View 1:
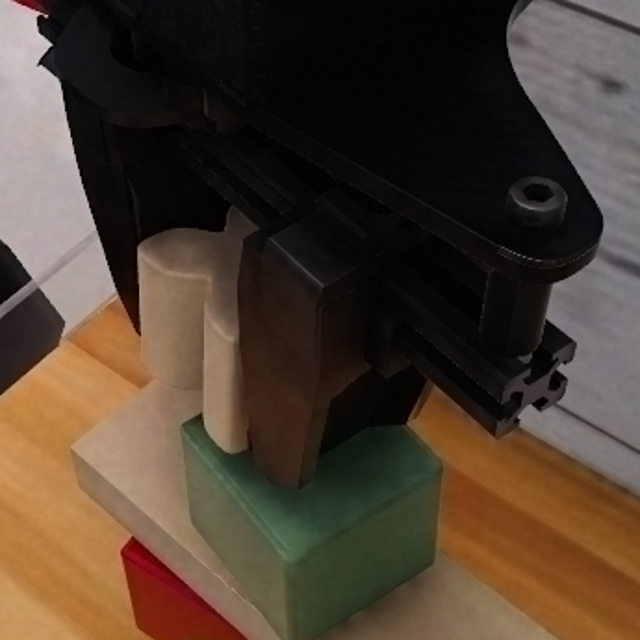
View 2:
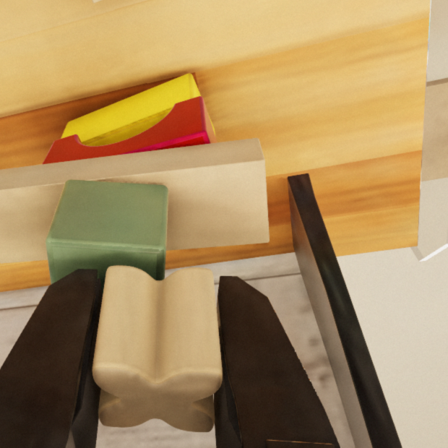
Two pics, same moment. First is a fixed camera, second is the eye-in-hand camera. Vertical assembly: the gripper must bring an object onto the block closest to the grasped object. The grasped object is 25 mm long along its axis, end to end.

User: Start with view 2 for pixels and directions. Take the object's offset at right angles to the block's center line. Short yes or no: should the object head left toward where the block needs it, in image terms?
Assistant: Yes
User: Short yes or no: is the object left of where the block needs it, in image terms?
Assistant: No
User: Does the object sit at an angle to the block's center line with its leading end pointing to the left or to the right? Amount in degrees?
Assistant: Left, 1 deg
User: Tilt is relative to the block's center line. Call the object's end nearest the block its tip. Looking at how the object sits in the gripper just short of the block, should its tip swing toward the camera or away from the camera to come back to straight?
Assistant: Its tip should swing 5° away from the camera.
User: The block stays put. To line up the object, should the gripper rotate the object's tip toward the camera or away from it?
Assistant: Rotate the tip 5° away from the camera.
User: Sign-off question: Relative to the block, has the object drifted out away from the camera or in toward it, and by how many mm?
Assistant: In toward the camera, 3 mm
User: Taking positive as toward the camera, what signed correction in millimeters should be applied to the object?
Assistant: -3 mm
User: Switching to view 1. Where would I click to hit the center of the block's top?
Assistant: (308, 439)
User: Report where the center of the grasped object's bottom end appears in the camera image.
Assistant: (247, 376)
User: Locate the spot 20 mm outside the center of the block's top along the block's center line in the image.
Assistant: (308, 355)
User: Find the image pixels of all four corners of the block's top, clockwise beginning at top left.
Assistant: (175, 421), (328, 337), (447, 459), (285, 556)
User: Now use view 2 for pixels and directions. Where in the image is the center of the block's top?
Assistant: (106, 290)
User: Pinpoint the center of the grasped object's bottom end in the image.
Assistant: (158, 298)
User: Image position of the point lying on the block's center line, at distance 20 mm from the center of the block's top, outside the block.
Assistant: (93, 360)
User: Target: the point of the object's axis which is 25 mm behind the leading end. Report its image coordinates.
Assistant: (155, 402)
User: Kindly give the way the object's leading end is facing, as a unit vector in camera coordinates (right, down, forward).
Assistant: [0.08, -0.60, 0.79]
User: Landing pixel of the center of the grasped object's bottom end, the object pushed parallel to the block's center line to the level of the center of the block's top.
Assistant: (159, 288)
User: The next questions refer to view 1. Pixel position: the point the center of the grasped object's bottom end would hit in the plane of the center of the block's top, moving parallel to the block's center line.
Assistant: (247, 388)
